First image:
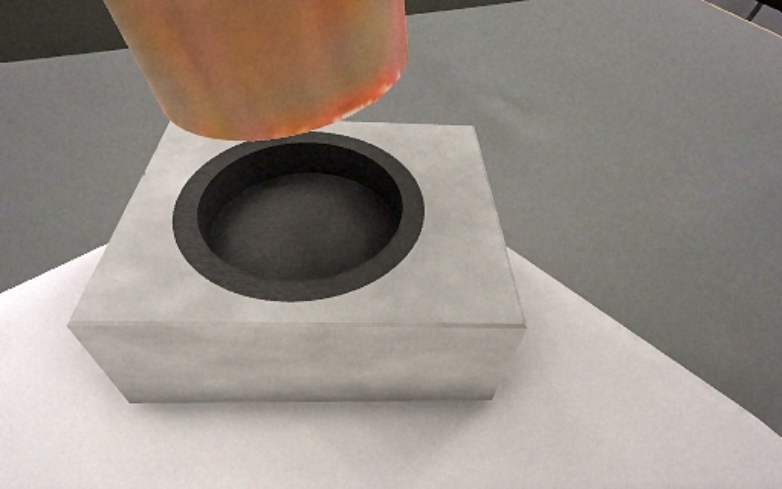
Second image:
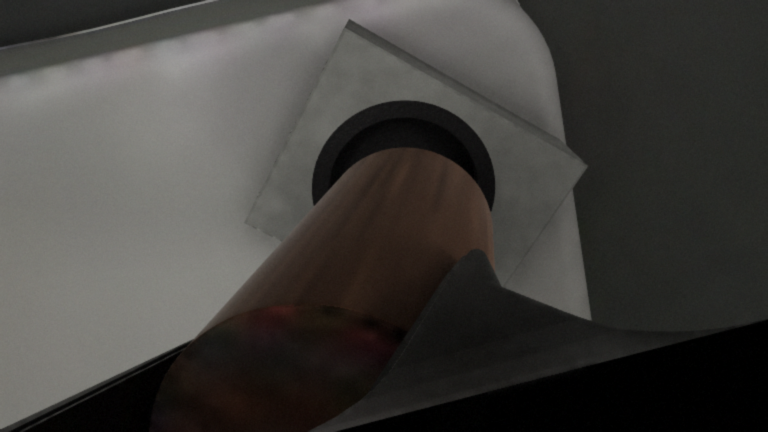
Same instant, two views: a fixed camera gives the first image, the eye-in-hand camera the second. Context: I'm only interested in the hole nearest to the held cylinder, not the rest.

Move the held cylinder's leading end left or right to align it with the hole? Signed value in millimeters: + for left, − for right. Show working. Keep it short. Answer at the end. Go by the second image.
Leading end at (406, 230), hole at (403, 191)
Gap along the axis ≈ 32.2 mm
Pushed straight in, it lands at (402, 190)
Its miss has a component of 1.5 px left
Scale that way ≈ 3.28 px/mm
Offset = 1.5 / 3.28 = 0.5 mm
So: -0.5
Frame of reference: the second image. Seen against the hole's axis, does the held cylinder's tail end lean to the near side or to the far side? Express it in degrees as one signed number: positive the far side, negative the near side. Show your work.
Leading end at (406, 230)
50 mm back along its center line: (377, 312)
If it were straight, that would be at (418, 332)
The difference has a component of 22.0 px to the near side
At about 4.67 px/mm, that's 22.0 / 4.67 = 4.7 mm
Its tail end leans asin(4.7 / 50) = 5° that way, so its leading end points to the far side
So: -5
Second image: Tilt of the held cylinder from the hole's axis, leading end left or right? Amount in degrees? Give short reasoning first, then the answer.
Leading end at (406, 230)
50 mm back along its center line: (377, 312)
If it were straight, that would be at (418, 332)
The difference has a component of 38.6 px left
At about 5.33 px/mm, that's 38.6 / 5.33 = 7.2 mm
Its tail end leans asin(7.2 / 50) = 8° that way, so its leading end points right
So: 8 degrees right
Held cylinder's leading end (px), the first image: (285, 67)
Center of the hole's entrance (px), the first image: (302, 201)
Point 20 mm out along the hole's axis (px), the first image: (294, 126)
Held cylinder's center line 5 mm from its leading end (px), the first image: (277, 39)
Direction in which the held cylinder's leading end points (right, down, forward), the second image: [0.14, -0.28, 0.95]
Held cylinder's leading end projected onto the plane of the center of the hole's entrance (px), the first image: (300, 201)
